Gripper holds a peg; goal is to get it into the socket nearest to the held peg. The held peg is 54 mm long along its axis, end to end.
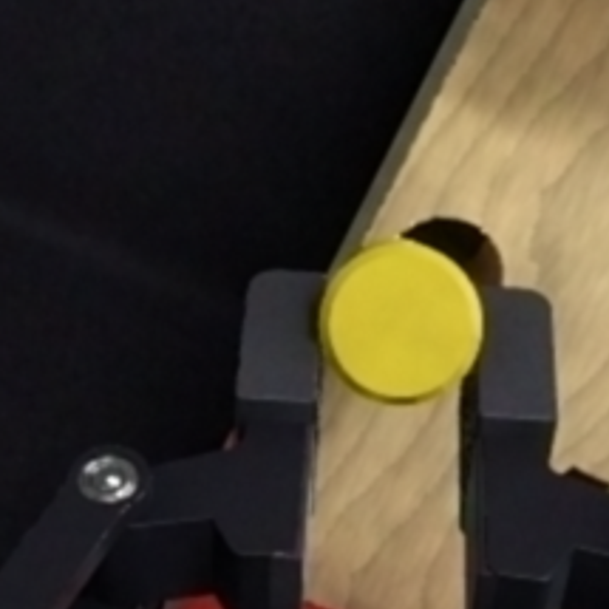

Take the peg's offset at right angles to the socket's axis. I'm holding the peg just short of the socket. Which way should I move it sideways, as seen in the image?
Right.

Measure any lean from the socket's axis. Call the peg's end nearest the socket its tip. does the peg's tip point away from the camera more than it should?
yes

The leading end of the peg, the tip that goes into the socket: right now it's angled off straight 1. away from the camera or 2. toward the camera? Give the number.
1

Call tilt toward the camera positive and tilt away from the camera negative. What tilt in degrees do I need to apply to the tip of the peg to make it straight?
+14°

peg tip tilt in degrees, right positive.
-2
